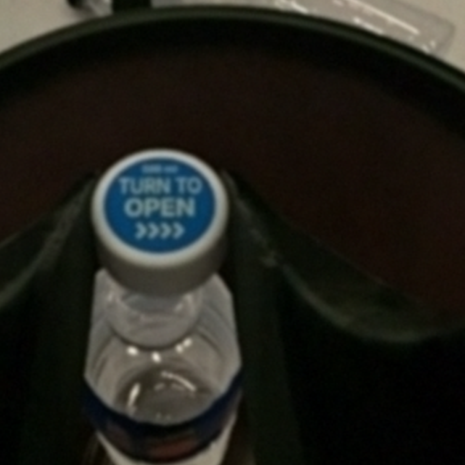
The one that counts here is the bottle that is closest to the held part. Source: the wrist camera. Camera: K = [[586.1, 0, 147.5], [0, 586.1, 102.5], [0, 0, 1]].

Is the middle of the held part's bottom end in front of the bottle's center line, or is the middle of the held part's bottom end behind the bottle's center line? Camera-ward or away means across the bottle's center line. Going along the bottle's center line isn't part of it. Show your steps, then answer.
Lower end at x=161, y=236, bottle at x=150, y=275
Gap along the axis ≈ 30.1 mm
Pushed straight on, it lands at x=165, y=287
Its miss has a component of 14.3 px toward the viewer
Scale that way ≈ 3.43 px/mm
Offset = 14.3 / 3.43 = 4.2 mm
Answer: In front

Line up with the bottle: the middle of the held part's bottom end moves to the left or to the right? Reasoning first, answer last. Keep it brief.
Lower end at x=161, y=236, bottle at x=150, y=275
Gap along the axis ≈ 30.1 mm
Pushed straight on, it lands at x=165, y=287
Its miss has a component of 13.3 px to the right
Scale that way ≈ 3.58 px/mm
Offset = 13.3 / 3.58 = 3.7 mm
Answer: Left

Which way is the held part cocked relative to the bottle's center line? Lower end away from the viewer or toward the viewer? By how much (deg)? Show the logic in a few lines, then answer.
Lower end at x=161, y=236
10 mm back along its center line: x=160, y=214
If it were straight, that would be at x=159, y=215
The difference has a component of 1.3 px away from the viewer
At about 3.94 px/mm, that's 1.3 / 3.94 = 0.3 mm
Its tail end leans asin(0.3 / 10) = 2° that way, so its lower end points toward the viewer
Answer: 2° toward
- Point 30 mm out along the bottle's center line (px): x=144, y=222
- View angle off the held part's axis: 29°
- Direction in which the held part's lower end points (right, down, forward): [0.04, 0.67, 0.74]
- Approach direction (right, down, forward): [0.05, 0.65, 0.76]
